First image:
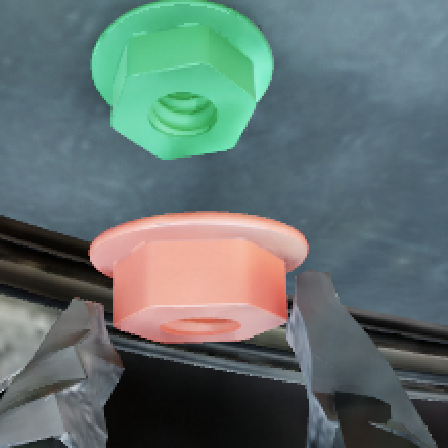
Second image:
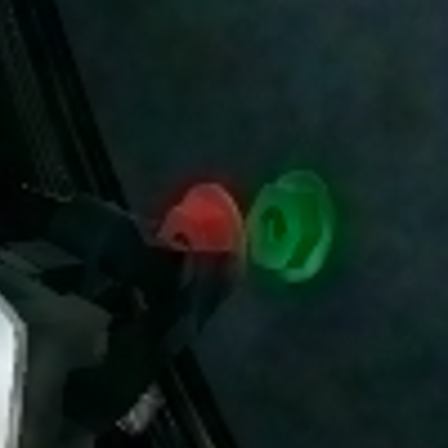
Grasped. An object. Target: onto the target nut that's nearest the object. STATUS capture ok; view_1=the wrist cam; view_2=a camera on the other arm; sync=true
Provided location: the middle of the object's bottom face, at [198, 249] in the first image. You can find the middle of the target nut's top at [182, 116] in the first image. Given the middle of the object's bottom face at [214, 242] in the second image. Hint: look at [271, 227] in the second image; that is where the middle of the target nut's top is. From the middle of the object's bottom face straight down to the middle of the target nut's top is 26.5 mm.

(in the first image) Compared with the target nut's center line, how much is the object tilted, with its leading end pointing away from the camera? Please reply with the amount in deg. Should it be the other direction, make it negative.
-12.5

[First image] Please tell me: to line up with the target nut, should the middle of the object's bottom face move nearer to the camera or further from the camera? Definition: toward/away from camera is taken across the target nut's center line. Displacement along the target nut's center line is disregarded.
nearer

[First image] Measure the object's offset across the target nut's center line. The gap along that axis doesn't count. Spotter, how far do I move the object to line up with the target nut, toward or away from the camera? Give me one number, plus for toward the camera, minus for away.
+2 mm
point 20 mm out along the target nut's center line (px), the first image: [182, 209]
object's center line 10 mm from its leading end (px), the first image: [200, 309]
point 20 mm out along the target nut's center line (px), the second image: [227, 230]
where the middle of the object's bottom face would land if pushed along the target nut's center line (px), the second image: [274, 237]
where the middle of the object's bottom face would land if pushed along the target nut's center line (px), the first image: [195, 124]

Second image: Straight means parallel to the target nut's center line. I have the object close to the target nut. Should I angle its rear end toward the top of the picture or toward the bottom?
Top

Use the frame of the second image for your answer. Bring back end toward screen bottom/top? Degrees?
Toward screen top, 11.5°
